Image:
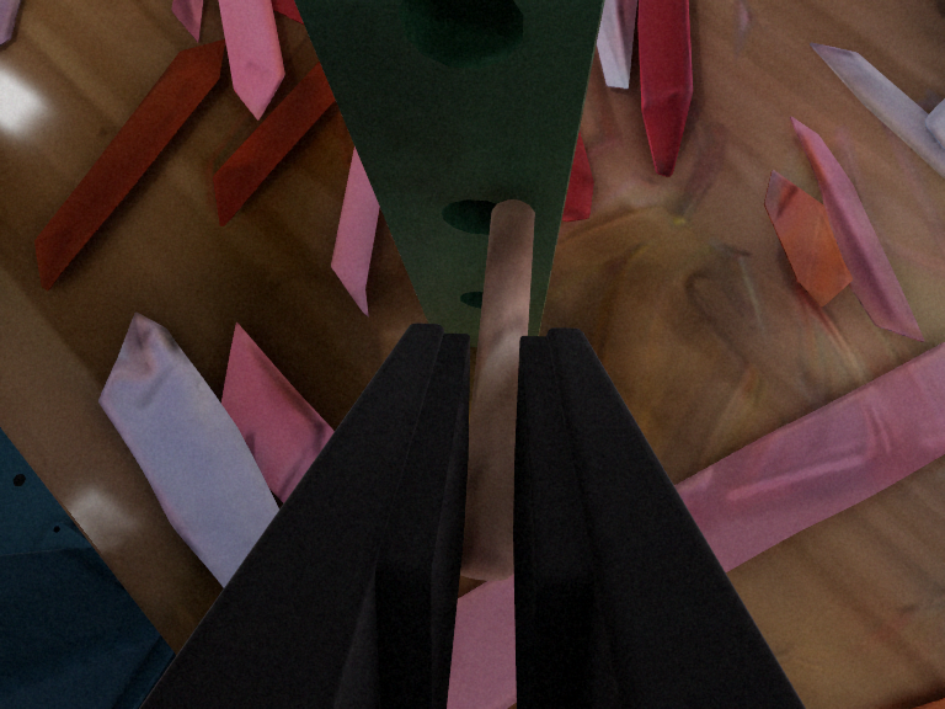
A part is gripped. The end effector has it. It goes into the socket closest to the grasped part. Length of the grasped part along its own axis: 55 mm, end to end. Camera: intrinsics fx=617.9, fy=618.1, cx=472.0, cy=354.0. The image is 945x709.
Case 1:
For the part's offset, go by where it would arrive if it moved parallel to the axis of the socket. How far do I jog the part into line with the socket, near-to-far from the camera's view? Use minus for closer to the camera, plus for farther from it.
+8.3 mm
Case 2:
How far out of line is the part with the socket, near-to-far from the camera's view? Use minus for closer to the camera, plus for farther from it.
-8.3 mm
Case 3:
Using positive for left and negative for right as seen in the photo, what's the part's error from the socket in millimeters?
-5.5 mm
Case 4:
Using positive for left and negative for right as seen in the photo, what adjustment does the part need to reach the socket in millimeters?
+5.5 mm
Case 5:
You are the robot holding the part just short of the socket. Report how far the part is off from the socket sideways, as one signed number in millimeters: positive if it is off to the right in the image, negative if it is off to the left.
+5.5 mm
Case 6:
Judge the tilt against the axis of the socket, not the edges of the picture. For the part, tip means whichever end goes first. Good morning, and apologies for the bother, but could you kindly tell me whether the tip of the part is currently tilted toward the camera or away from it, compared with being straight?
Away
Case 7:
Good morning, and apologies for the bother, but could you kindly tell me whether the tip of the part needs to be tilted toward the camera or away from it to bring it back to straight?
Toward
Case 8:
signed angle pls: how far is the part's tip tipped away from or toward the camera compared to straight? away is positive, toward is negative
+15°
